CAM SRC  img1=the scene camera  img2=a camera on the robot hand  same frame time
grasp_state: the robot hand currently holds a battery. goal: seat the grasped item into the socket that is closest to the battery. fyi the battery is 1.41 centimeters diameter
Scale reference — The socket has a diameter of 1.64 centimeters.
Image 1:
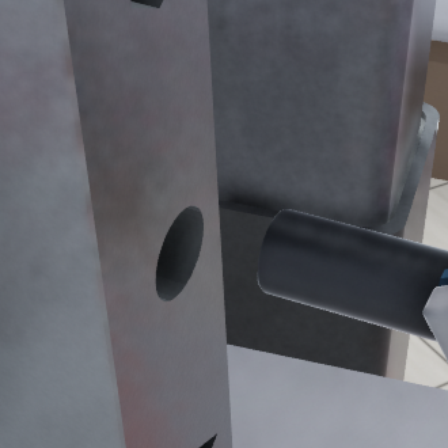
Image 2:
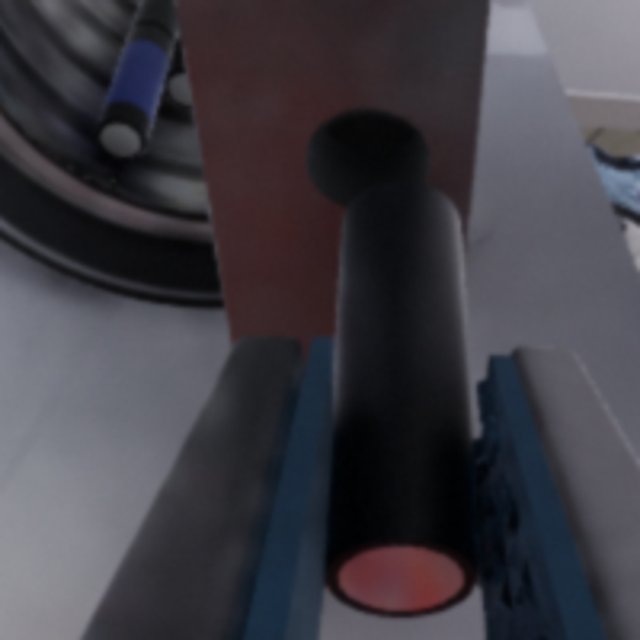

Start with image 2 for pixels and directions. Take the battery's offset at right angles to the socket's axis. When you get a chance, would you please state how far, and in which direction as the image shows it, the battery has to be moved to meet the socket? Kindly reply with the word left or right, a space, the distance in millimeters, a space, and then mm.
left 4.5 mm

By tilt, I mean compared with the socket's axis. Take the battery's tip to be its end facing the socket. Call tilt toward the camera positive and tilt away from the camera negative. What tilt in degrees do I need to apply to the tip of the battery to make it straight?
+2°

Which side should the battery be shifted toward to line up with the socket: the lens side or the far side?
the far side
